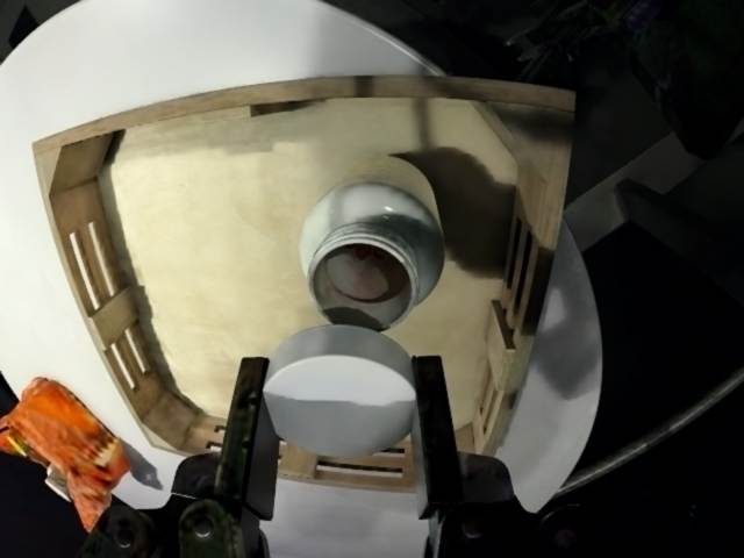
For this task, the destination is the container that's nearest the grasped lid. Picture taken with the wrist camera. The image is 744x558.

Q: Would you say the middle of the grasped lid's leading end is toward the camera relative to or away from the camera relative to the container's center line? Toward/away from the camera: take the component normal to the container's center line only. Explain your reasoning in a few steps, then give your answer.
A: Leading end at (341, 383), container at (360, 289)
Gap along the axis ≈ 30.1 mm
Pushed straight on, it lands at (357, 319)
Its miss has a component of 30.3 px away from the camera
Scale that way ≈ 2.58 px/mm
Offset = 30.3 / 2.58 = 11.7 mm
=> Away
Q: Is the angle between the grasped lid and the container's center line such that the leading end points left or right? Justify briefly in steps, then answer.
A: Leading end at (341, 383)
10 mm back along its center line: (340, 411)
If it were straight, that would be at (334, 411)
The difference has a component of 5.6 px right
At about 4.07 px/mm, that's 5.6 / 4.07 = 1.4 mm
Its back end leans asin(1.4 / 10) = 8° that way, so its leading end points left
=> Left
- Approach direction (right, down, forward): [0.11, -0.47, 0.88]
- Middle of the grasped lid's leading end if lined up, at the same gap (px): (343, 349)
